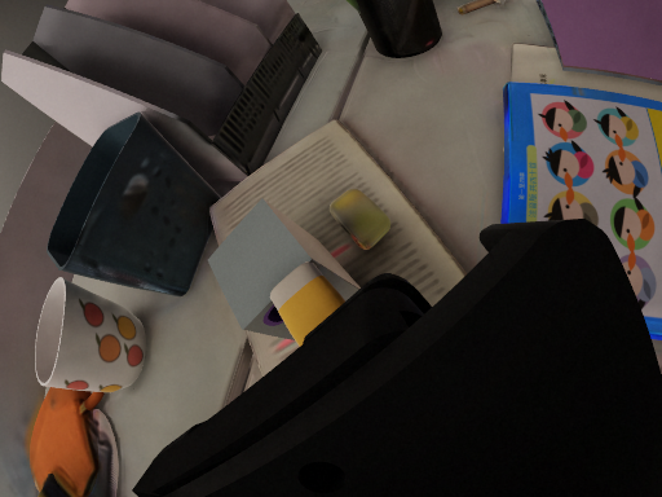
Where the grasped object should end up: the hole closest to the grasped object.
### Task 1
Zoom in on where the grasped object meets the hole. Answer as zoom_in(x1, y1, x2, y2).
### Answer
zoom_in(210, 150, 410, 350)
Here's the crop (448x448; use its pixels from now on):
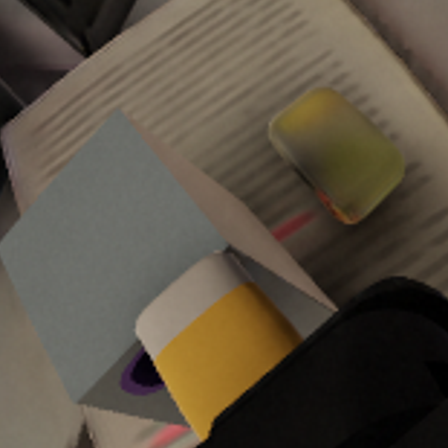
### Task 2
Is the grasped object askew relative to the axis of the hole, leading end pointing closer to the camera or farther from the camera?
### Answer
closer
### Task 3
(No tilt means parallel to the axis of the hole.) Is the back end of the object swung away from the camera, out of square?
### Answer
Yes
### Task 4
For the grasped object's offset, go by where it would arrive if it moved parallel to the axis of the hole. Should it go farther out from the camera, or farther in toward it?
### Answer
Farther out from the camera, 20 mm.
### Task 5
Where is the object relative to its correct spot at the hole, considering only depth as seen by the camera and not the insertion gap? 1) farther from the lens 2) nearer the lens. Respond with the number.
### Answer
2
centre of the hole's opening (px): [188, 338]
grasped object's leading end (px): [180, 288]
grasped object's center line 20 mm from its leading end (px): [235, 366]
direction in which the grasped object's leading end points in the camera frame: [-0.57, -0.71, 0.40]
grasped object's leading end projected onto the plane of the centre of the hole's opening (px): [177, 284]
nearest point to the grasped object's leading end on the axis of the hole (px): [191, 342]
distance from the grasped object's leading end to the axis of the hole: 20 mm
